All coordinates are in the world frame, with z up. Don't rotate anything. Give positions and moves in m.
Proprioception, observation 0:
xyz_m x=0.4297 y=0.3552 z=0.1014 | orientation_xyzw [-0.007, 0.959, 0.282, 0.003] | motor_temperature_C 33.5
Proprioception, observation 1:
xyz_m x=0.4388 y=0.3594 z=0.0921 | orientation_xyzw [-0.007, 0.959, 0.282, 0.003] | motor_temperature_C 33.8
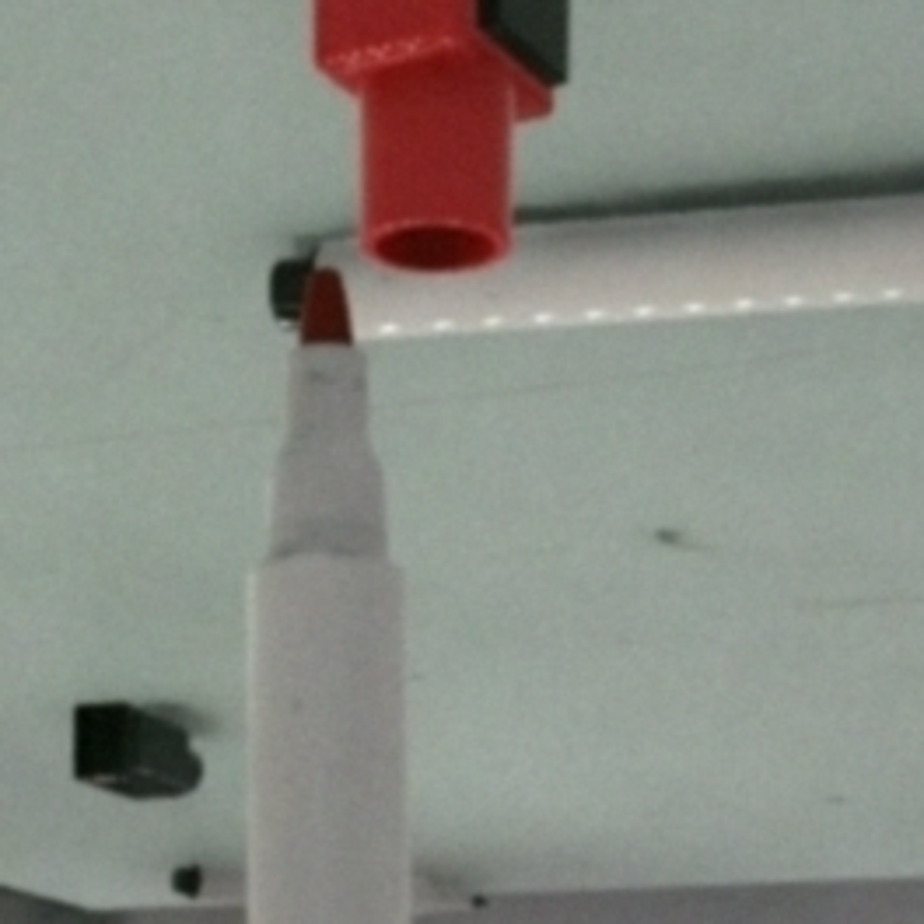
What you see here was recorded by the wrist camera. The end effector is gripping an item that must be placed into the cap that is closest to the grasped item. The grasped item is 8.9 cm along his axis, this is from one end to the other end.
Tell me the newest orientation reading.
[-0.007, 0.959, 0.282, 0.003]
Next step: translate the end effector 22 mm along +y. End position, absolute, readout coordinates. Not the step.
x=0.4388 y=0.3814 z=0.0921
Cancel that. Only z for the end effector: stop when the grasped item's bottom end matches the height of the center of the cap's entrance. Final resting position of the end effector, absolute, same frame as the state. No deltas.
x=0.4388 y=0.3594 z=0.0884
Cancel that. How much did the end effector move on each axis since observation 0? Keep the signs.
x=0.0091 y=0.0042 z=-0.0093
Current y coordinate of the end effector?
0.3594 m
